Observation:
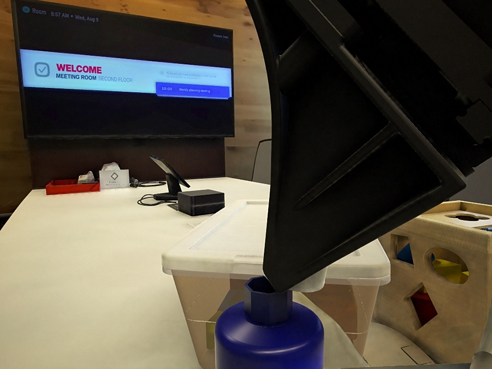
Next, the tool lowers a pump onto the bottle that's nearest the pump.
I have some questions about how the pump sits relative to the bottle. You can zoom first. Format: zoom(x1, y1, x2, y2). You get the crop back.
zoom(190, 189, 370, 369)
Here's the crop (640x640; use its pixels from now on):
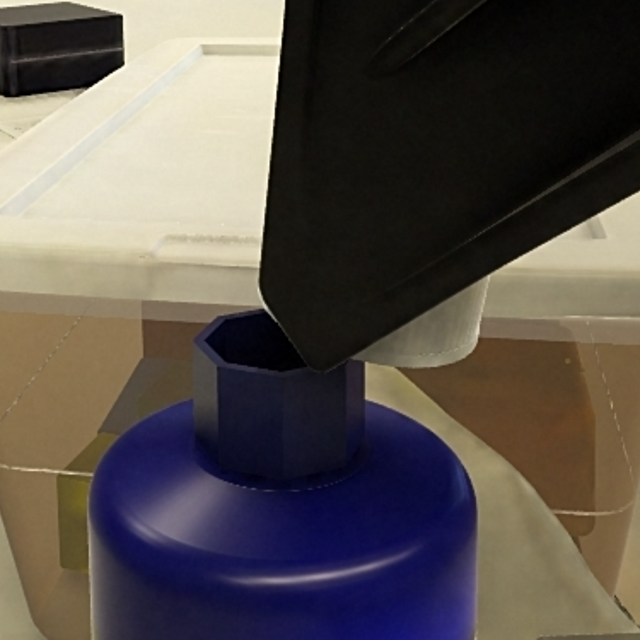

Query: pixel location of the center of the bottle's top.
(278, 339)

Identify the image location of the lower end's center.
(366, 311)

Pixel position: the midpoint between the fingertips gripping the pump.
(327, 291)

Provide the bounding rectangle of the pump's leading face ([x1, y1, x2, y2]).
[258, 262, 476, 368]

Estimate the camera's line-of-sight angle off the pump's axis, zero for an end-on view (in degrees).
66 degrees

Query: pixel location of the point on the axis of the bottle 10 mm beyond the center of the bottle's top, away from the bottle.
(277, 264)

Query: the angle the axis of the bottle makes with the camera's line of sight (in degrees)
67 degrees

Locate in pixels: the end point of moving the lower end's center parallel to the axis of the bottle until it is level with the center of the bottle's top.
(366, 348)

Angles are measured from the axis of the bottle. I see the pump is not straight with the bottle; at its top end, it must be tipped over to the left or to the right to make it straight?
It must be tipped to the left.

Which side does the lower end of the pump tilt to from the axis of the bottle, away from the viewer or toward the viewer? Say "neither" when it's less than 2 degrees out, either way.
Away

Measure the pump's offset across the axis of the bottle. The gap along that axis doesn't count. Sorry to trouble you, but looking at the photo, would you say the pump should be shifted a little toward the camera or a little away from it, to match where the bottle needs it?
away

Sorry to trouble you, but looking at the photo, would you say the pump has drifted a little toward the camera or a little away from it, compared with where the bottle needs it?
toward
